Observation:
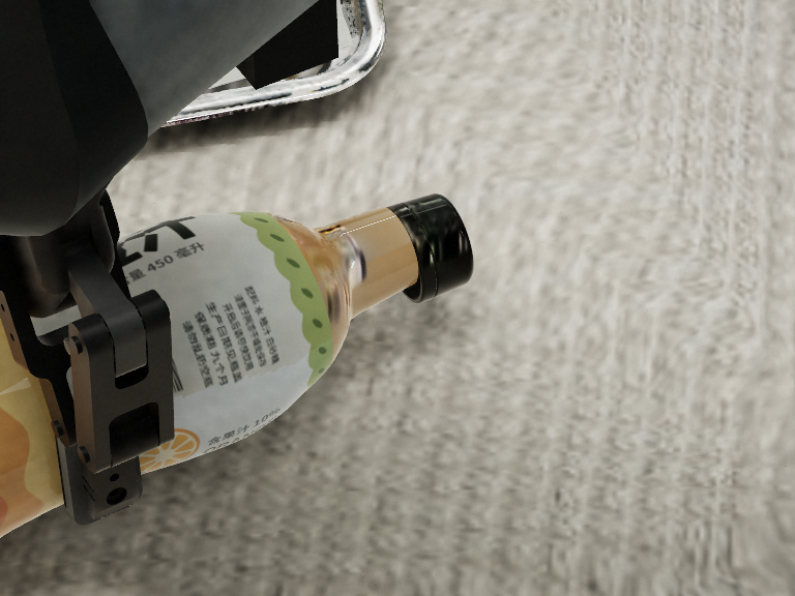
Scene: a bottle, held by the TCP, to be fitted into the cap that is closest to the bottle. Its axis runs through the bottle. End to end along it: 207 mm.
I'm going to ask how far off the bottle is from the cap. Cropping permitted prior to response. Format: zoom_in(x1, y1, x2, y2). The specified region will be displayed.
zoom_in(120, 40, 560, 480)
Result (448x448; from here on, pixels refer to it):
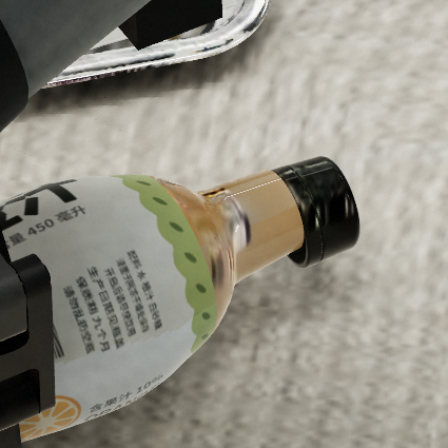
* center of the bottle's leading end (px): [281, 209]
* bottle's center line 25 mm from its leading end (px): [210, 240]
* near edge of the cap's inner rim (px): [299, 215]
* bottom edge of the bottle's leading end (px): [298, 249]
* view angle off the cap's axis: 73°
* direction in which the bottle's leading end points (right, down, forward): [0.85, -0.38, 0.36]
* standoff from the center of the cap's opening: 2.0 mm
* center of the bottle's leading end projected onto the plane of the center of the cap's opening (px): [287, 207]

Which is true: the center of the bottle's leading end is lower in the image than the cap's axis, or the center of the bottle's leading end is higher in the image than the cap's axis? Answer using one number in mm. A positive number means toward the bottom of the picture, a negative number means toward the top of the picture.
-3.5

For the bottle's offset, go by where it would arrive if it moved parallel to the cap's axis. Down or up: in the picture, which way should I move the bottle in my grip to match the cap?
down

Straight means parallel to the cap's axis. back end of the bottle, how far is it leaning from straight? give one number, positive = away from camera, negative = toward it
-4°

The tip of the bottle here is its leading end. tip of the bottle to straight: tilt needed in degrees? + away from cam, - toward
-4°

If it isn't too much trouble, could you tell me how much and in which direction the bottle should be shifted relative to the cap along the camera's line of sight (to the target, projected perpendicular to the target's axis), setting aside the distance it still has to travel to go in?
6.2 mm away from the camera

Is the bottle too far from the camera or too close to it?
Too close to the camera, by 6.2 mm.

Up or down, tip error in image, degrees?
Up 4°

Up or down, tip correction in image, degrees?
Down 4°
